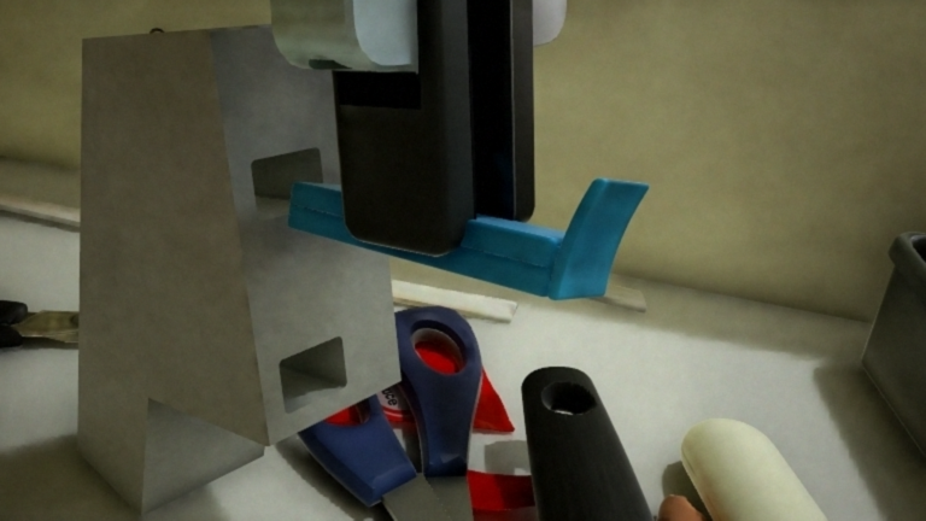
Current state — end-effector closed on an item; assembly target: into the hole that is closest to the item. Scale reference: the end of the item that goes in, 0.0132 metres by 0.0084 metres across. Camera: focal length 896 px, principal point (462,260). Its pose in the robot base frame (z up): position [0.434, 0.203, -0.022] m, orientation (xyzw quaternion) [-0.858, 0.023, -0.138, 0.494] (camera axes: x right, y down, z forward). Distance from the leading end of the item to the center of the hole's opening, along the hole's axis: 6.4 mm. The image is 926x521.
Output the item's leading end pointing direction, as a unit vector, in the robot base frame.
[-0.59, 0.75, -0.30]
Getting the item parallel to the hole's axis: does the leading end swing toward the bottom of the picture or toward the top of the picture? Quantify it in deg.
4 degrees down
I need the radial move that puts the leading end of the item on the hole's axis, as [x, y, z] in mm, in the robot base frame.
[-1.2, 0.8, 3.4]
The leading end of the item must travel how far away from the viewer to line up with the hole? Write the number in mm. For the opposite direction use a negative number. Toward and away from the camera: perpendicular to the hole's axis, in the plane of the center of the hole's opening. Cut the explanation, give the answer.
-1.4
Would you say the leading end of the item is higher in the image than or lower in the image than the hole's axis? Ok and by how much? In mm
3.4 mm lower
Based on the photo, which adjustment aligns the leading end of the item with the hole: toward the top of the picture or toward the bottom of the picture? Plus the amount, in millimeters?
3.4 mm up
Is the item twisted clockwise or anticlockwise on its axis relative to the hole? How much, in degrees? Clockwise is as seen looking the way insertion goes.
14 degrees clockwise
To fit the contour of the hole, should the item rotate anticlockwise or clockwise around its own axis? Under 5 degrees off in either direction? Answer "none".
anticlockwise
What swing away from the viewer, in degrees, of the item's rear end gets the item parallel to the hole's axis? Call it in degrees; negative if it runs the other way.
-1
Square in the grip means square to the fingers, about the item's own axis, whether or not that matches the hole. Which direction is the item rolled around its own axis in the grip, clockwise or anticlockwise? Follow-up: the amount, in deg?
14 degrees clockwise
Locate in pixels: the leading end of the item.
(317,205)
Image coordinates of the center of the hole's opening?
(289,183)
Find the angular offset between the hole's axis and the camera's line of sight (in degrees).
39
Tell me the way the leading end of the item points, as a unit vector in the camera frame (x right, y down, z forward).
[-0.76, -0.19, 0.62]
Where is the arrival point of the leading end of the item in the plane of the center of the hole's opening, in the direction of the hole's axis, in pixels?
(294,202)
